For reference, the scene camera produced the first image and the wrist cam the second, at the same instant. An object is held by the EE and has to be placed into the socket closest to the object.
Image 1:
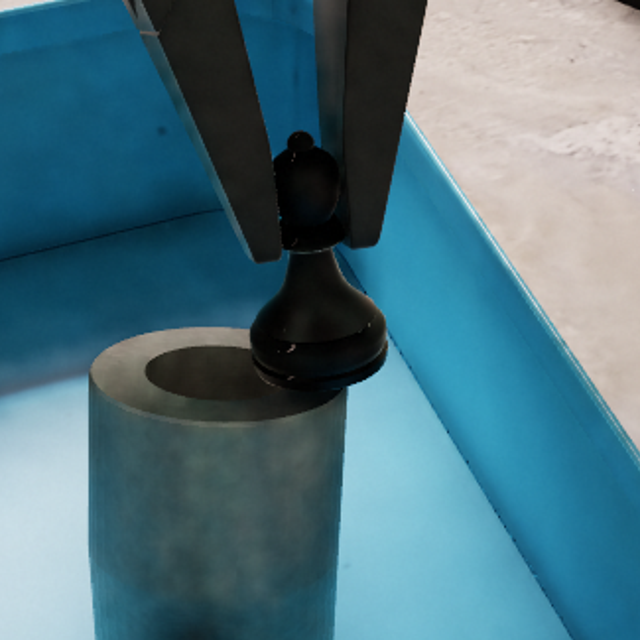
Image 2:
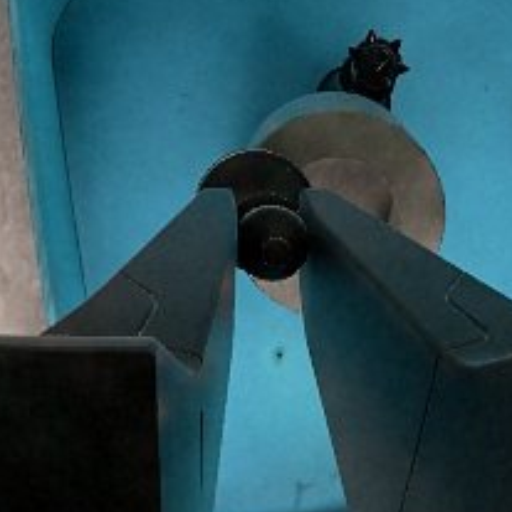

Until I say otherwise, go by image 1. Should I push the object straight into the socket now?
Not yet. Tilt the object's back end 8° to the right and 6° further from the camera, pivoting on its leading end. Shift the object 15 mm to the left. Then slide it straight in.
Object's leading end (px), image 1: (320, 360)
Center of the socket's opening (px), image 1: (218, 372)
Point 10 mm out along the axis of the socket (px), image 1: (220, 306)
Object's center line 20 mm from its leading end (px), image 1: (308, 233)
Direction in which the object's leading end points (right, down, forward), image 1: [0.10, 0.86, 0.50]
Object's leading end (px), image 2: (252, 205)
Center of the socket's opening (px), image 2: (337, 219)
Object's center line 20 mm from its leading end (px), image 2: (265, 230)
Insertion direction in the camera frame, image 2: [0.12, -0.27, 0.96]
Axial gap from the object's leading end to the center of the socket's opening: 2 mm
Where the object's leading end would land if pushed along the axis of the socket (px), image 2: (253, 202)
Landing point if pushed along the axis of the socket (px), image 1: (319, 375)

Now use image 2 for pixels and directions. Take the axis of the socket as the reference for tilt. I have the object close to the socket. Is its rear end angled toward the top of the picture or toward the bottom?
Top
